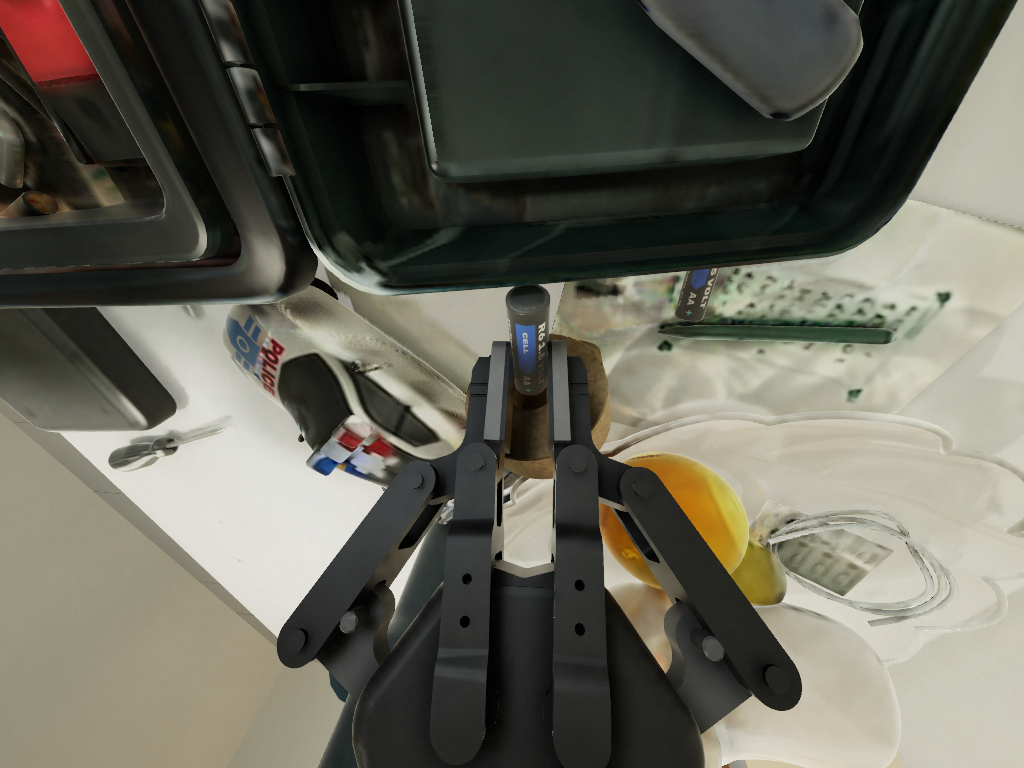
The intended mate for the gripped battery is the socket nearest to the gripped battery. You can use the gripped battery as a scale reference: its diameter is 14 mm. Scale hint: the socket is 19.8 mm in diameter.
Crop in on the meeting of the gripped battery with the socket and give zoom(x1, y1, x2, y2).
zoom(420, 280, 570, 430)
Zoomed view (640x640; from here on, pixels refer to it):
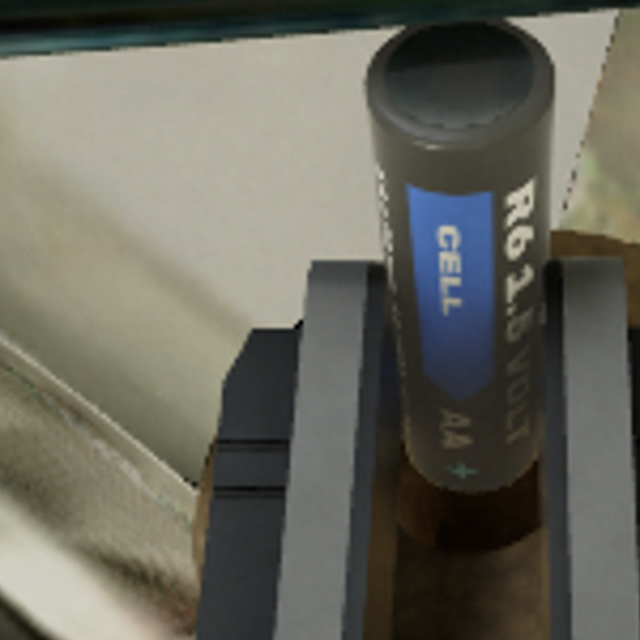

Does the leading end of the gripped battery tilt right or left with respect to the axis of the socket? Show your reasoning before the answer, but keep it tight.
Leading end at (473, 441)
30 mm back along its center line: (465, 248)
If it were straight, that would be at (384, 255)
The difference has a component of 76.2 px right
At about 11.86 px/mm, that's 76.2 / 11.86 = 6.4 mm
Its rear end leans asin(6.4 / 30) = 12° that way, so its leading end points left
Answer: Left

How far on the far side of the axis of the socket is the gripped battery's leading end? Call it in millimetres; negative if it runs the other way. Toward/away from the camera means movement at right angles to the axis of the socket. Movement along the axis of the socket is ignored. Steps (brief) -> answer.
Leading end at (473, 441), socket at (478, 467)
Gap along the axis ≈ 1.5 mm
Pushed straight in, it lands at (476, 448)
Its miss has a component of 18.0 px away from the camera
Scale that way ≈ 8.02 px/mm
Offset = 18.0 / 8.02 = 2.2 mm
Answer: 2.2

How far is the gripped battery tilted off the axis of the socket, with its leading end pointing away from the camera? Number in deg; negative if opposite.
5
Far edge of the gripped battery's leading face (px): (449, 388)
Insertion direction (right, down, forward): [0.30, 0.52, 0.80]
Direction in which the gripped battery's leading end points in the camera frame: [0.07, 0.54, 0.84]
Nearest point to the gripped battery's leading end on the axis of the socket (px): (474, 460)
